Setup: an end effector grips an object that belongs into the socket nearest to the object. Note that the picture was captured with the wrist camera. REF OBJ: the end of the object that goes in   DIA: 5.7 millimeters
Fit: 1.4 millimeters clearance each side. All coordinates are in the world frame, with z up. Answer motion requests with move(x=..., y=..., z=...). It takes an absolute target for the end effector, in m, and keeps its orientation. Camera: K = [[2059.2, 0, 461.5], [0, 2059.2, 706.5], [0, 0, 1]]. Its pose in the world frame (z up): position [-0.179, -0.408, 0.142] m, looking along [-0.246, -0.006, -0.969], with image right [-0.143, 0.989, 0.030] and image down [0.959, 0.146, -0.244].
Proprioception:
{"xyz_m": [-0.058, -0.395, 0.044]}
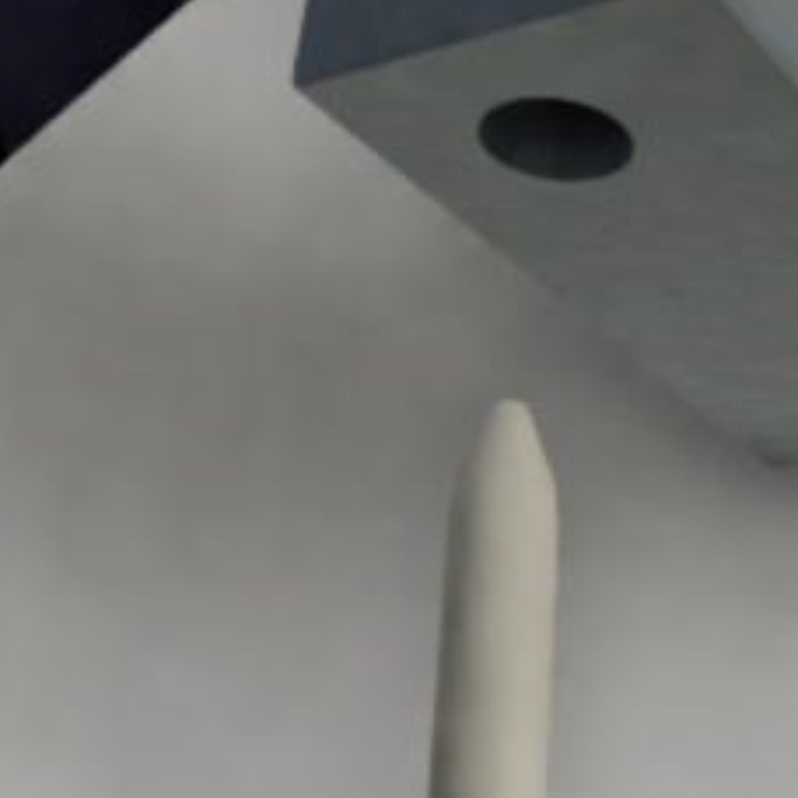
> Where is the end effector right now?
[-0.058, -0.395, 0.044]
